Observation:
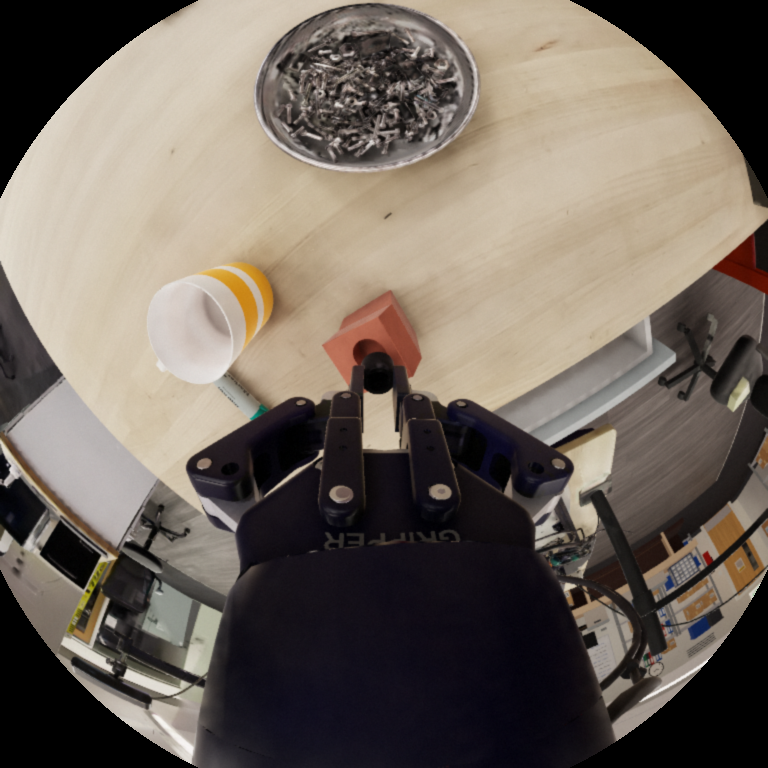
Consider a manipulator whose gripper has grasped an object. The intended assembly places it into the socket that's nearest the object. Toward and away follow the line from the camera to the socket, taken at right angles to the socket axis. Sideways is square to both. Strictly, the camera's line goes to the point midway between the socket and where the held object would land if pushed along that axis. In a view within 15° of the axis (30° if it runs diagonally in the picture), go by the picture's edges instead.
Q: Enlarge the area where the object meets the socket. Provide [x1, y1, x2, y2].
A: [330, 310, 430, 410]
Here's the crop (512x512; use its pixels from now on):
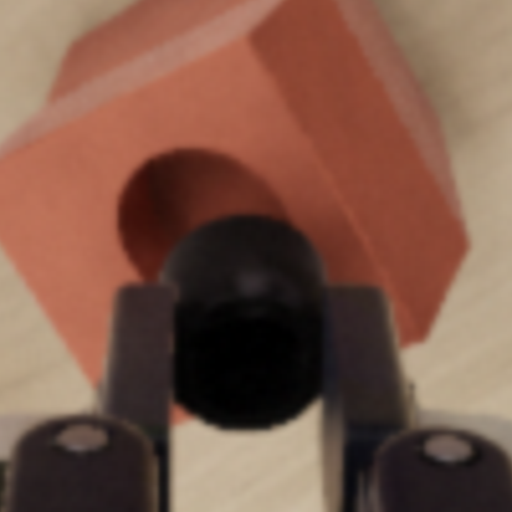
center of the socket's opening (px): [204, 234]
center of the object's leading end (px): [242, 287]
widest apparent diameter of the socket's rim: 188 px
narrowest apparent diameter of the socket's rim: 155 px
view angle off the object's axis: 31.4°
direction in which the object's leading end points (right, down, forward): [-0.06, -0.57, 0.82]
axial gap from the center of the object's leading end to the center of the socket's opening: 5 mm
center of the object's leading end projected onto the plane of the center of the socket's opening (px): [256, 267]
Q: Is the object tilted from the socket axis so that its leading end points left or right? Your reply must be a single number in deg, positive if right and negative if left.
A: -19.0
